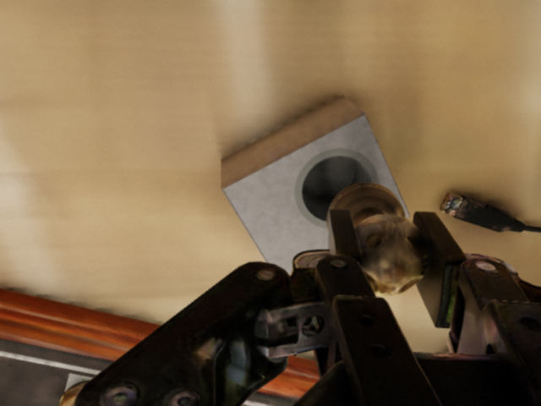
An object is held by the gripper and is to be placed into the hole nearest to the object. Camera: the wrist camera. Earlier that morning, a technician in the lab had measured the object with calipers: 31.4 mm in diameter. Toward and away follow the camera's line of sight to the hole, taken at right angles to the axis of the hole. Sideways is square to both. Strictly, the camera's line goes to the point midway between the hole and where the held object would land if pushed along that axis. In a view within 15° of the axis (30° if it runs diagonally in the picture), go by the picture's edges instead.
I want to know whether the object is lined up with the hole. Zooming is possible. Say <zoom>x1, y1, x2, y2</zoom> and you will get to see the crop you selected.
<zoom>250, 140, 500, 390</zoom>
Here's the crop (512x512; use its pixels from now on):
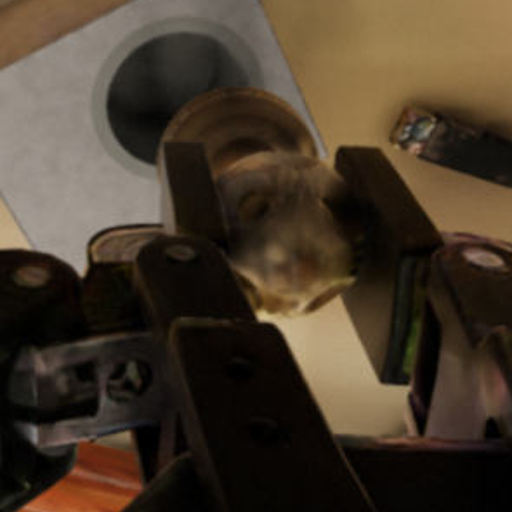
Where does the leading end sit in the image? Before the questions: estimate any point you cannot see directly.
(235,163)
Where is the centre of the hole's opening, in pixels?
(178,101)
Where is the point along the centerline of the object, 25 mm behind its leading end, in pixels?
(256,198)
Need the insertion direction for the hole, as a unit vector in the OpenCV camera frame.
[-0.09, -0.39, 0.92]
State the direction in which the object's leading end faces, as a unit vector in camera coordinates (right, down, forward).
[0.04, -0.21, 0.98]
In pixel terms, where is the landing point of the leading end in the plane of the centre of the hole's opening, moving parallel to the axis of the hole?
(204,115)
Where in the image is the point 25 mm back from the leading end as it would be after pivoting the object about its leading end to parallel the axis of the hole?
(273,223)
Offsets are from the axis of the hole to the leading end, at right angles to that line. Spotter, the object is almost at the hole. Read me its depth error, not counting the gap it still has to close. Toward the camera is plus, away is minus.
-6.2 mm
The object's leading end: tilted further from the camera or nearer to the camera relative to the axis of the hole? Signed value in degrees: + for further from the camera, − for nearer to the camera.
+13
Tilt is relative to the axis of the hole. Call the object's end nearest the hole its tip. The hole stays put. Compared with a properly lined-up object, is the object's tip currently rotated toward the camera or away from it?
The tip is rotated 13° away from the camera.
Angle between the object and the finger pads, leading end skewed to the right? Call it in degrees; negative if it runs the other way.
0
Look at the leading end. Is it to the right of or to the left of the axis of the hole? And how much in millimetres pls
3.4 mm right
